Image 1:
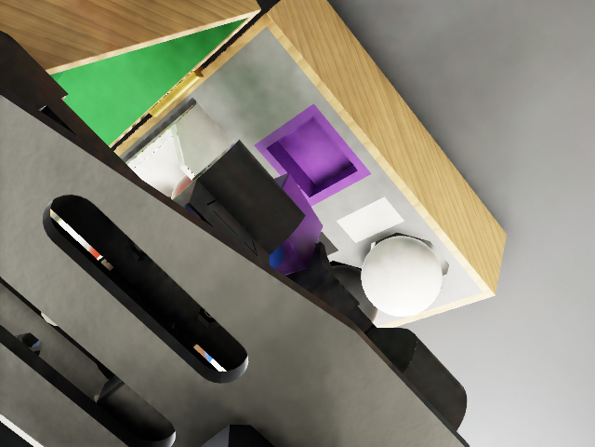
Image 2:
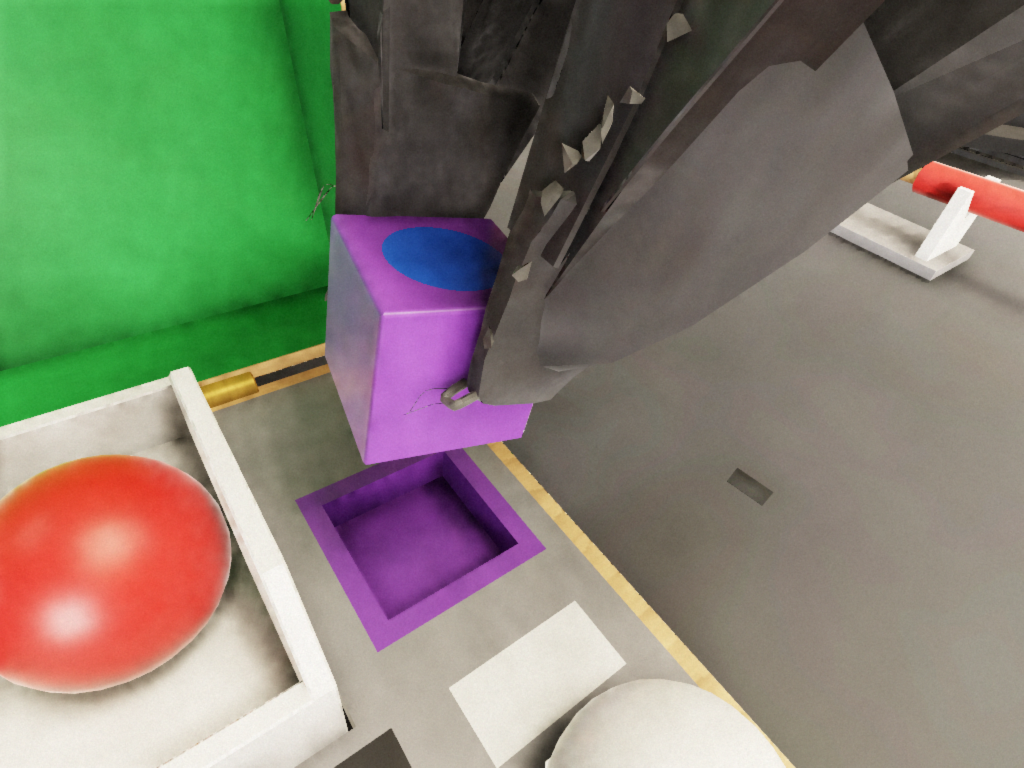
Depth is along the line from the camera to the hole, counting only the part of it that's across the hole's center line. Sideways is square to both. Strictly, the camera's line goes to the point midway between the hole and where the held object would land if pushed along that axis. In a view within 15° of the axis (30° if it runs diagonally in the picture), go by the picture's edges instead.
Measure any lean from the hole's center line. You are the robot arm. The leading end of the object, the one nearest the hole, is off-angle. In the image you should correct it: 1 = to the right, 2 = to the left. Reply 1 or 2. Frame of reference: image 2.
1
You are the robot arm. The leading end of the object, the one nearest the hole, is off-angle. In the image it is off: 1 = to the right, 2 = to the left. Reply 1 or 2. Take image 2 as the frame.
2
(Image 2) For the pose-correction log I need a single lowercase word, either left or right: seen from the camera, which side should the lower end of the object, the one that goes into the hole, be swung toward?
right
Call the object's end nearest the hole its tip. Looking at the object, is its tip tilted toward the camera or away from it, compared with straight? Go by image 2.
toward
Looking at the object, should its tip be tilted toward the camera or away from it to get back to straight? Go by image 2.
away
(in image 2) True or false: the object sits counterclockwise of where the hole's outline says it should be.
False.
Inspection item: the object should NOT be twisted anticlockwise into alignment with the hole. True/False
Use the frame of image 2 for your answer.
False
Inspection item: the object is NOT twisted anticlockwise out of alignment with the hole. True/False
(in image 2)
True
